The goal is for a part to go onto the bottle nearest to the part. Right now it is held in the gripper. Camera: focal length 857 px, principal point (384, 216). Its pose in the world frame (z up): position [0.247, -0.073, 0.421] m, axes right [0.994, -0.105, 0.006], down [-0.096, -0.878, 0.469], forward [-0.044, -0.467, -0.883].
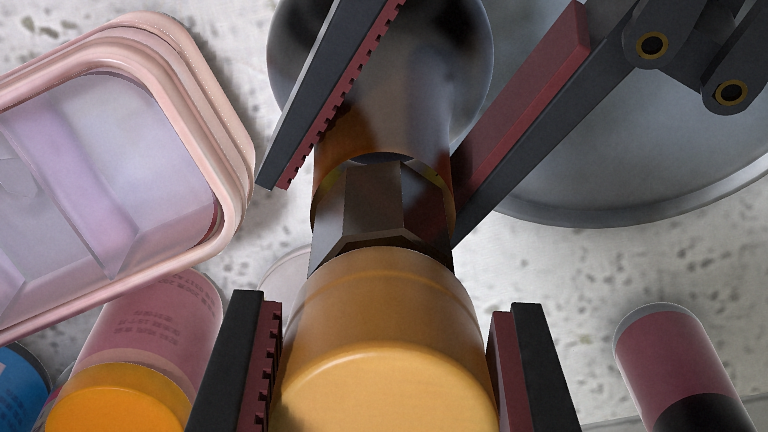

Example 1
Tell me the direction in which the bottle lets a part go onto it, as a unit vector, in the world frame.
[0.00, 0.00, -1.00]
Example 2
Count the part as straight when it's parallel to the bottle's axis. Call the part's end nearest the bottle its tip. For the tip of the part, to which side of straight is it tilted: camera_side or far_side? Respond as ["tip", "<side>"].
["tip", "far_side"]
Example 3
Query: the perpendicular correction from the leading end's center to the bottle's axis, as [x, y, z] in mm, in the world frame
[0.5, 2.5, 0.0]
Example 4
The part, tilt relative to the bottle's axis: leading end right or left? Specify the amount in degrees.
0 degrees
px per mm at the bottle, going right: 5.5
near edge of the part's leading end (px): (382, 244)
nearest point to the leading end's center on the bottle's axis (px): (384, 317)
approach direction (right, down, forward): [-0.01, -0.47, 0.88]
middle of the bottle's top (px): (383, 295)
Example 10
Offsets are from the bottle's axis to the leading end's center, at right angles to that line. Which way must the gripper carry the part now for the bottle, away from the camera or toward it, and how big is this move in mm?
Toward the camera, 3 mm.
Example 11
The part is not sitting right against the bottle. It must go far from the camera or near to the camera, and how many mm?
Near to the camera, by 3 mm.
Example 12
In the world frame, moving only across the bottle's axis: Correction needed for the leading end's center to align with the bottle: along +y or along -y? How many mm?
+y, 2 mm
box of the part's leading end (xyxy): [289, 244, 476, 407]
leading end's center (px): (382, 329)
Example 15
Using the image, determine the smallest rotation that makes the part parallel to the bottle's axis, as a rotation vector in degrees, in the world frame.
[4, 0, 0]
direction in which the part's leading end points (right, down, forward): [0.00, -0.40, 0.92]
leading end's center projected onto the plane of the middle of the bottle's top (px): (382, 307)
